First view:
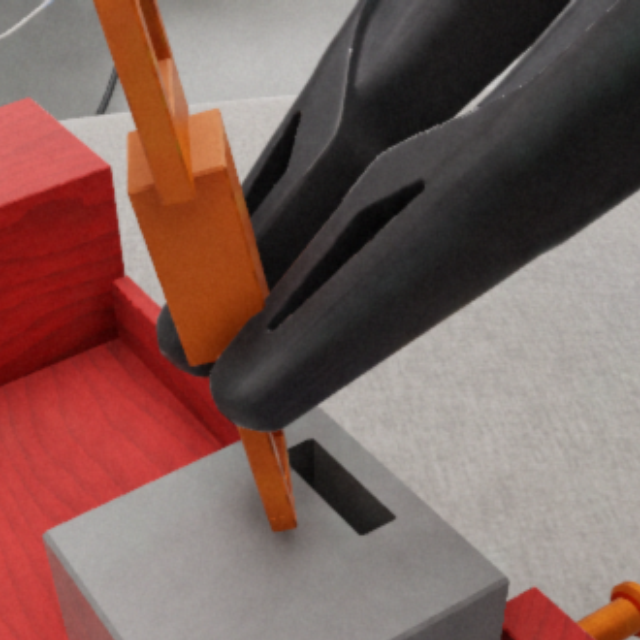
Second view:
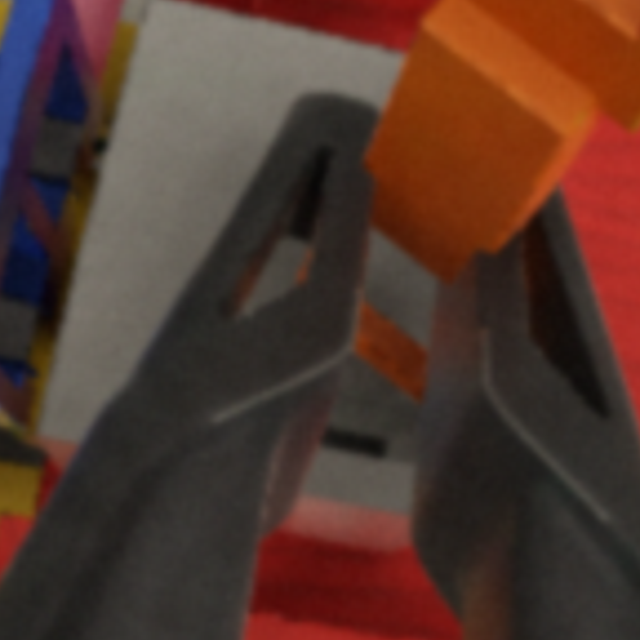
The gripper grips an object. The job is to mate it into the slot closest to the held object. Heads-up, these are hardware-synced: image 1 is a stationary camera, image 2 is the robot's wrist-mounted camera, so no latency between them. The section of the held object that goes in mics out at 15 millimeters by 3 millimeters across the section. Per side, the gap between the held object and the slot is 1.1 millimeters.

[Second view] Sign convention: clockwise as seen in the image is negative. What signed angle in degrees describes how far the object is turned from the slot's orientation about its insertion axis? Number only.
-29
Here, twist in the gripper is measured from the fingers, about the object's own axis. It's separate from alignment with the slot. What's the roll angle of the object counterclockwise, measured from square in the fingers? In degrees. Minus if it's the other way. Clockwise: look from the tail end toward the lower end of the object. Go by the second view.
-28
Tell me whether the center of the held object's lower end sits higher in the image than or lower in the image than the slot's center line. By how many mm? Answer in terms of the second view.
higher, 5.7 mm
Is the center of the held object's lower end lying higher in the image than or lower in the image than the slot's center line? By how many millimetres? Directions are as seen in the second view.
higher, 5.7 mm
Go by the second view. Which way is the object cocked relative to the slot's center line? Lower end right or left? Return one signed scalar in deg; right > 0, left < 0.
-3
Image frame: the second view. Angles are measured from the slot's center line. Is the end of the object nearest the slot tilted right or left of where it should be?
left
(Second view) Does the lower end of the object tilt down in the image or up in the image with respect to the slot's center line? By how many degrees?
down, 10°
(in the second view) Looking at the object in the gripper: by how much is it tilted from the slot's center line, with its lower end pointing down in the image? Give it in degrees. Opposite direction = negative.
10
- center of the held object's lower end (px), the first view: (279, 483)
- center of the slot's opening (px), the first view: (335, 484)
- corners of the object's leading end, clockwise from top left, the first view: (261, 440), (285, 435), (298, 529), (272, 534)
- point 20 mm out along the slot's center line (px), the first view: (335, 353)
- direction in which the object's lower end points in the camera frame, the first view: [0.29, 0.65, 0.71]
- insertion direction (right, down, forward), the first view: [0.12, 0.72, 0.68]
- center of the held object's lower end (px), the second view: (371, 344)
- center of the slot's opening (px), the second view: (322, 414)
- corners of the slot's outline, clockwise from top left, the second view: (225, 361), (430, 405), (419, 466), (212, 422)
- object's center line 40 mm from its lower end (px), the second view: (502, 96)
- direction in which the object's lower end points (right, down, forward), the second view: [-0.24, 0.51, 0.82]
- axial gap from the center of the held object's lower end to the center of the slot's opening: 1.7 mm
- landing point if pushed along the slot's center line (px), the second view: (368, 348)
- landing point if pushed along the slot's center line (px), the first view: (279, 493)
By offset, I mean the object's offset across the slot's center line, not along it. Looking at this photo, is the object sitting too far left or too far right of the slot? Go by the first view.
It's sitting too far left.
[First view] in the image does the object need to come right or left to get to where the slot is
right
